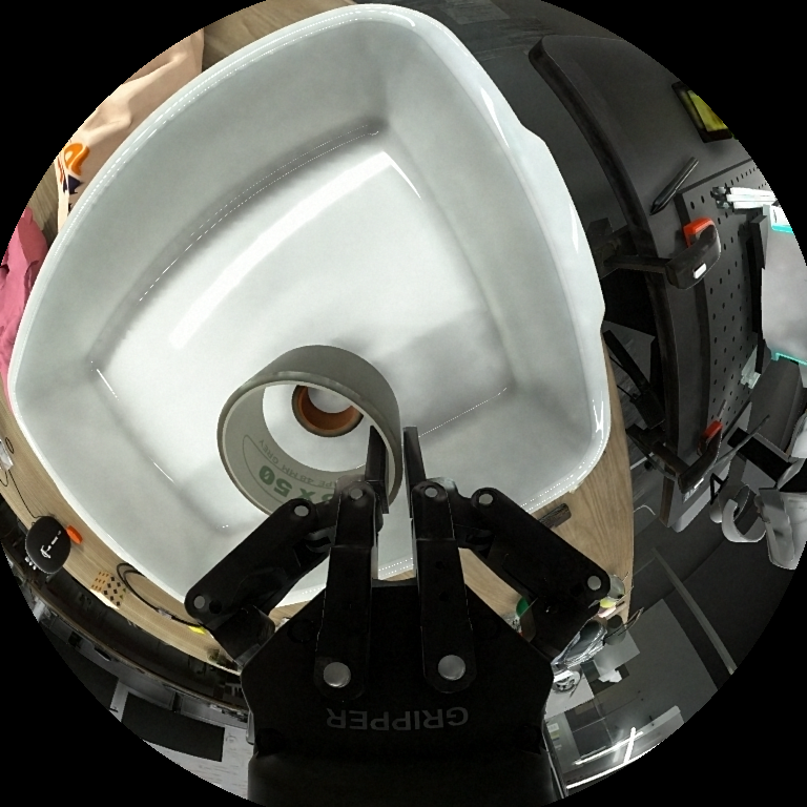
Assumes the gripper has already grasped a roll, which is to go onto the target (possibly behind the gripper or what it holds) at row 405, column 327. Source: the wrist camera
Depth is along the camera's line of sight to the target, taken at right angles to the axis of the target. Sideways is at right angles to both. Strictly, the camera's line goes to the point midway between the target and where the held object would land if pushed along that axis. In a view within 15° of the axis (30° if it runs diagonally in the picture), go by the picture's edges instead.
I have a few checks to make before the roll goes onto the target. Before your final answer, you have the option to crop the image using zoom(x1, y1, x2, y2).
zoom(180, 300, 420, 540)
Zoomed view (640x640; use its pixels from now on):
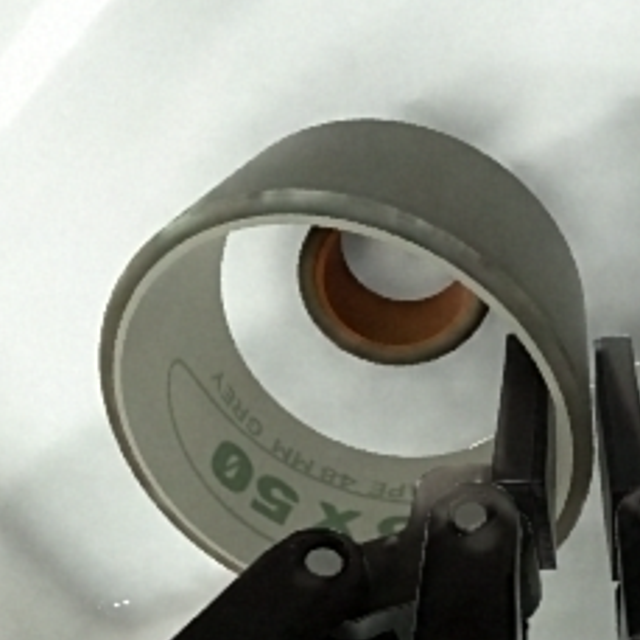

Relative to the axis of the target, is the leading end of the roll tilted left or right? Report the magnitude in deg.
4.4° right

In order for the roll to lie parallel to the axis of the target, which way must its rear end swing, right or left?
Right
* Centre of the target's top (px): x=394, y=280
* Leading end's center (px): x=385, y=314
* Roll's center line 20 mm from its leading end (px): x=365, y=360
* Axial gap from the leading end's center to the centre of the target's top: 16.1 mm
